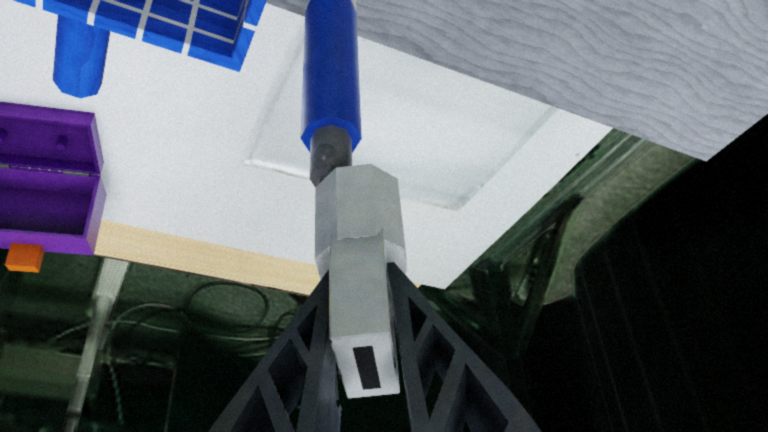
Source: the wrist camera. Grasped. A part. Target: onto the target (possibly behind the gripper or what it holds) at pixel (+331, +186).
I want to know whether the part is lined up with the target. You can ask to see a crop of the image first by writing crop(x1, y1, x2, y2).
crop(260, 120, 470, 330)
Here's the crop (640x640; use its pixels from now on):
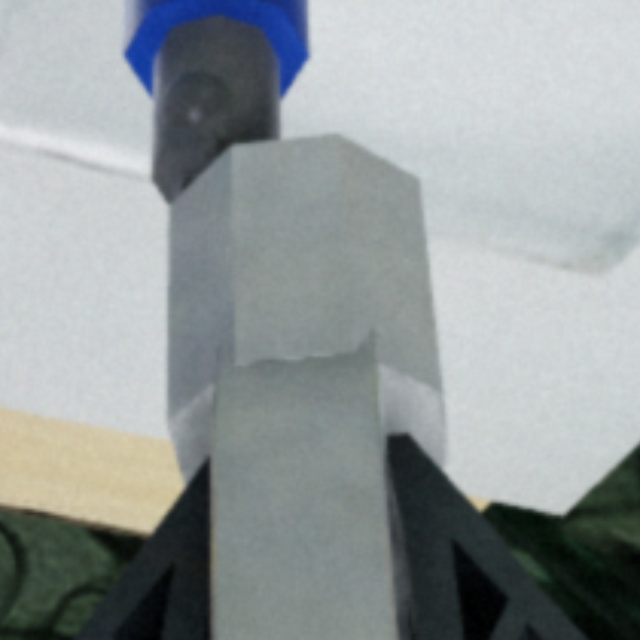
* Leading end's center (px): x=300, y=224
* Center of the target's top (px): x=216, y=203
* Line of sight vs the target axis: 50.3°
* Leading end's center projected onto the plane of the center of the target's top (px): x=299, y=197
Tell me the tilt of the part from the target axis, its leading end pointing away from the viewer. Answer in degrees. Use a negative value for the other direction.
4.6
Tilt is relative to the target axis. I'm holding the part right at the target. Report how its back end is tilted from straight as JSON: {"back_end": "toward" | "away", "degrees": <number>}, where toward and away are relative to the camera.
{"back_end": "toward", "degrees": 4.6}
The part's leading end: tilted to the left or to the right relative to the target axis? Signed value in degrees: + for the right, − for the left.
-0.6
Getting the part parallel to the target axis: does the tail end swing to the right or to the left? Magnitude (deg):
Left, 0.6°
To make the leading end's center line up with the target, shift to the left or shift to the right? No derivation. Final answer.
Left
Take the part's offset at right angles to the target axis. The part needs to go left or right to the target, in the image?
Left
